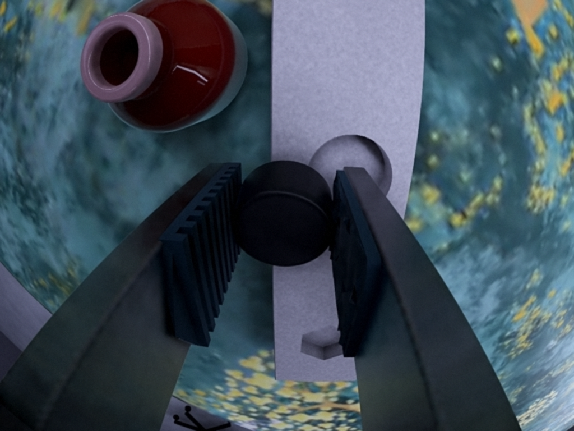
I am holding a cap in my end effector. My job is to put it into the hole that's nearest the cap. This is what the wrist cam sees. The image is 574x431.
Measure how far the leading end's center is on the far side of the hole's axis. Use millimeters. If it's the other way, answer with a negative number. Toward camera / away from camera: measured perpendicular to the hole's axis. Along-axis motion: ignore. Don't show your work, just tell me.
1
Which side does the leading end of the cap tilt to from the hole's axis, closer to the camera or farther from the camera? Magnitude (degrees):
closer, 12 degrees
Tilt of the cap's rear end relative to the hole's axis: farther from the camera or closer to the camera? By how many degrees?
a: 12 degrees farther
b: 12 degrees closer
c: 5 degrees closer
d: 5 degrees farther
a
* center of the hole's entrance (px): (350, 178)
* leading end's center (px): (285, 200)
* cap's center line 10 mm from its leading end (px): (283, 224)
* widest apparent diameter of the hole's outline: 87 px
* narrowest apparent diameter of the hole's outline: 82 px
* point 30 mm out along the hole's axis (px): (373, 225)
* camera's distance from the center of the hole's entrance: 8.4 cm
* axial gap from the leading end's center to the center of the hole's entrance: 7 mm
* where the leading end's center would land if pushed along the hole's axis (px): (286, 191)
